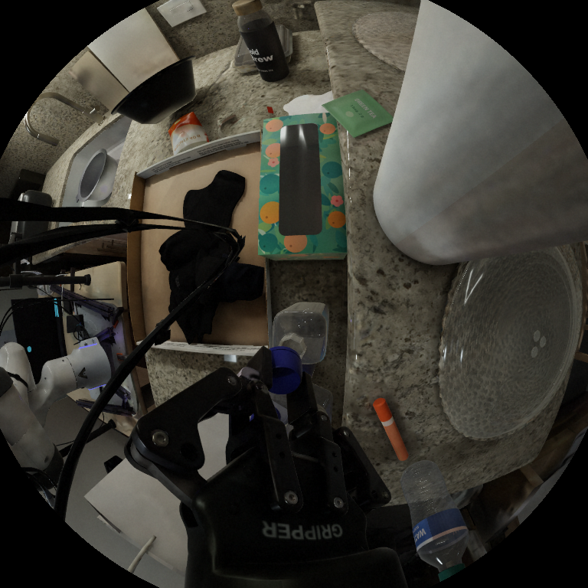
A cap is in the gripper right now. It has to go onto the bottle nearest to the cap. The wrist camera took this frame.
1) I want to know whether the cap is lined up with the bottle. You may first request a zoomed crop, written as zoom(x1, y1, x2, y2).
zoom(240, 300, 340, 400)
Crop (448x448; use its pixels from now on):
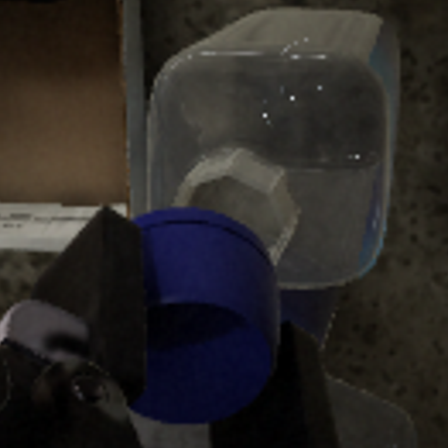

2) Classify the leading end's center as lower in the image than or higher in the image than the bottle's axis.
Higher

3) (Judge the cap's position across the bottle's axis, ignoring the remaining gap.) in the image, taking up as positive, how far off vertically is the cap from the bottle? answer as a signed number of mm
+2 mm

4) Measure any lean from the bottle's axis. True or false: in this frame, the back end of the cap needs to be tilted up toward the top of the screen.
True

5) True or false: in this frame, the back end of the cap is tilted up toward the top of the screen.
False

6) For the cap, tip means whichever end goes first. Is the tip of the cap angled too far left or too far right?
Too far left
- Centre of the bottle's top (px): [225, 230]
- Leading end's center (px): [181, 283]
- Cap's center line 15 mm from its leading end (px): [185, 339]
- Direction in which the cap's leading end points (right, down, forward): [-0.09, -0.32, 0.94]
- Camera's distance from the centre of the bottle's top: 20.4 cm
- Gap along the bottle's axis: 36 mm
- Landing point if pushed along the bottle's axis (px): [224, 220]
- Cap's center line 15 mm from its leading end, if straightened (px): [159, 316]
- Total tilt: 22.1°
